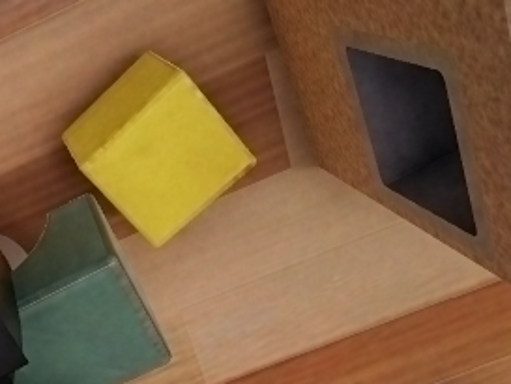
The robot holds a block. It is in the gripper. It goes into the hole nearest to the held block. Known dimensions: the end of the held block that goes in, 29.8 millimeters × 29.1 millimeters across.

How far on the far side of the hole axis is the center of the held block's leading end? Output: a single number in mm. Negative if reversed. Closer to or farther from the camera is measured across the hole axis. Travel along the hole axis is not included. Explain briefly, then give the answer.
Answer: Leading end at [132, 273], hole at [407, 137]
Gap along the axis ≈ 56.3 mm
Pushed straight in, it lands at [398, 139]
Its miss has a component of 9.3 px further from the camera
Scale that way ≈ 2.31 px/mm
Offset = 9.3 / 2.31 = 4.0 mm
Answer: 4.0
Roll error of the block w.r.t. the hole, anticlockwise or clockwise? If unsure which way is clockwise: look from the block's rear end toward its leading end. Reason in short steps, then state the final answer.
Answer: Across its leading end, its midline runs from [102, 219] to [158, 322]
Matched to the hole, that would run from [101, 215] to [160, 326]
So it's rolled about 6° clockwise
Answer: Clockwise
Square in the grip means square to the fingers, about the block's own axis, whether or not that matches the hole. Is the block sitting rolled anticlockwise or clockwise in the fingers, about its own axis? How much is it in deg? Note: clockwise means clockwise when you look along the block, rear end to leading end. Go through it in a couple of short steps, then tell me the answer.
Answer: Across its leading end, its midline runs from [102, 219] to [158, 322]
Square in the fingers, that would run from [101, 214] to [160, 328]
So it's rolled about 8° clockwise
Answer: Clockwise, 8°
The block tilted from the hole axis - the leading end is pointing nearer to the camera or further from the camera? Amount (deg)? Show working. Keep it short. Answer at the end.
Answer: If it were straight, the block would be seen about 89° from end-on
It's seen about 92° from end-on
Its rear end leans 92 - 89 = 3° further from the camera, so its leading end points nearer to the camera
Answer: Nearer, 3°
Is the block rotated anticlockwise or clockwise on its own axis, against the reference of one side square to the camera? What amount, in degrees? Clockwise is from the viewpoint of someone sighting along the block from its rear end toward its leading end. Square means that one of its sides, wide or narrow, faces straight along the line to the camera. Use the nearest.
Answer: Clockwise, 34°
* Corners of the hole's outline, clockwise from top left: [344, 45], [442, 71], [478, 239], [382, 184]
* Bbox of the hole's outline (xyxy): [344, 45, 478, 239]
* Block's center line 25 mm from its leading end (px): [27, 325]
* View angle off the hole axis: 68°
